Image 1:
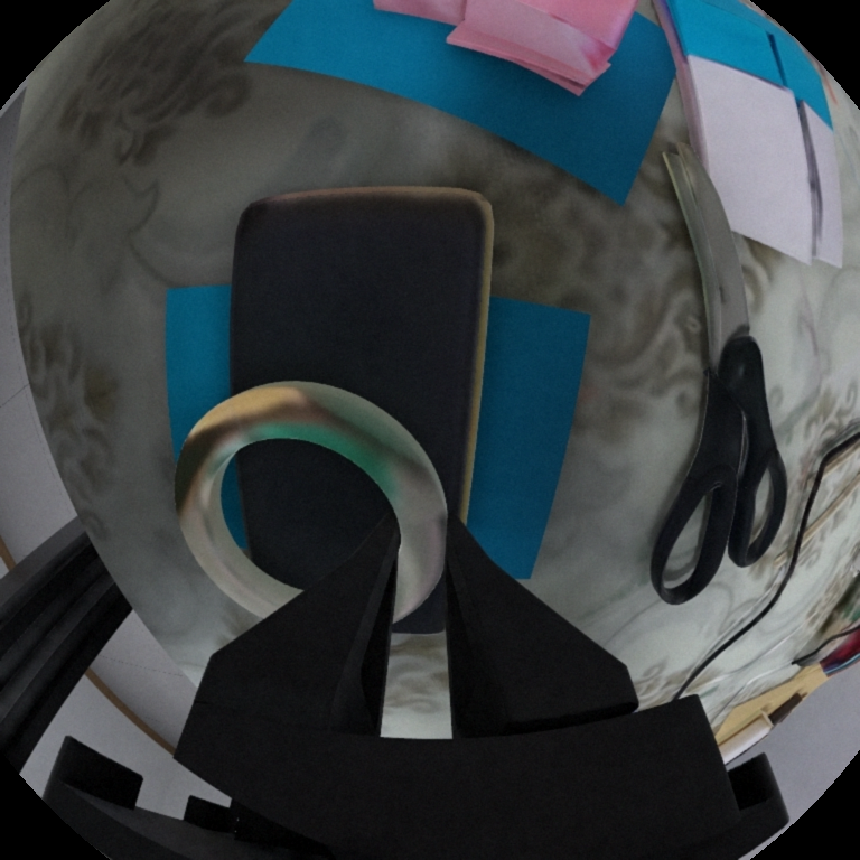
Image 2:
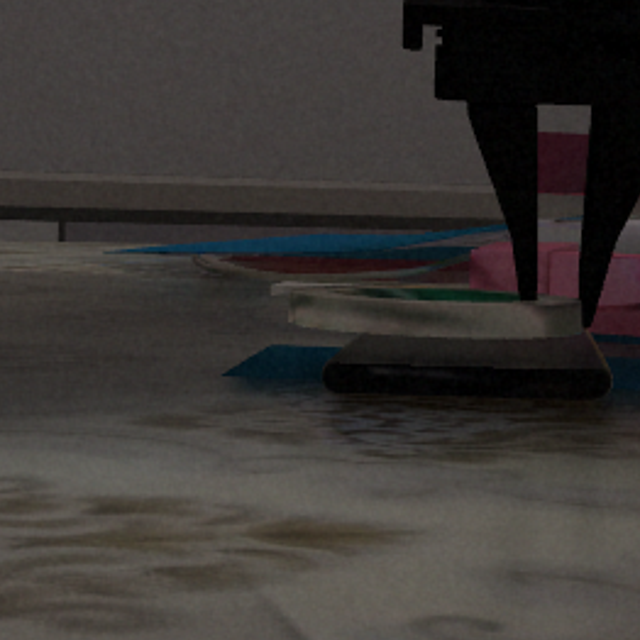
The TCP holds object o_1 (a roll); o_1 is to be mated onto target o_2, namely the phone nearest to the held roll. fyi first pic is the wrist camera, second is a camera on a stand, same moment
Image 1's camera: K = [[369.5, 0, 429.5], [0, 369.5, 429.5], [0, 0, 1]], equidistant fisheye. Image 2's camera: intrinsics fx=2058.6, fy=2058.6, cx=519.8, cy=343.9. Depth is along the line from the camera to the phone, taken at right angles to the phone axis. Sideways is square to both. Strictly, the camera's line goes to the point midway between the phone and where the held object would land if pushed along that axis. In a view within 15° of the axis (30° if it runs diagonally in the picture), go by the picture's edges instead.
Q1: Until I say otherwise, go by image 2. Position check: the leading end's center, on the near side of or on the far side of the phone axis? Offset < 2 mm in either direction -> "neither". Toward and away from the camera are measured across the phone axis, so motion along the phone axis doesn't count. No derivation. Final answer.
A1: near side
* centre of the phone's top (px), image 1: (342, 456)
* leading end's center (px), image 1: (306, 521)
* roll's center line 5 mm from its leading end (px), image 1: (301, 529)
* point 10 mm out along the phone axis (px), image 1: (334, 469)
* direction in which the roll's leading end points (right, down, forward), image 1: [-0.01, -0.30, 0.95]
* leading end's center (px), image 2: (435, 325)
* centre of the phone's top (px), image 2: (473, 340)
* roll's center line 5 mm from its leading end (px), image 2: (436, 310)
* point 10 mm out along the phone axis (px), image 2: (474, 309)
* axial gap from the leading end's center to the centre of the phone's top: 0.62 cm
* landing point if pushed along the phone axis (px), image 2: (435, 345)
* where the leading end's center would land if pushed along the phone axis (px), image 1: (311, 511)
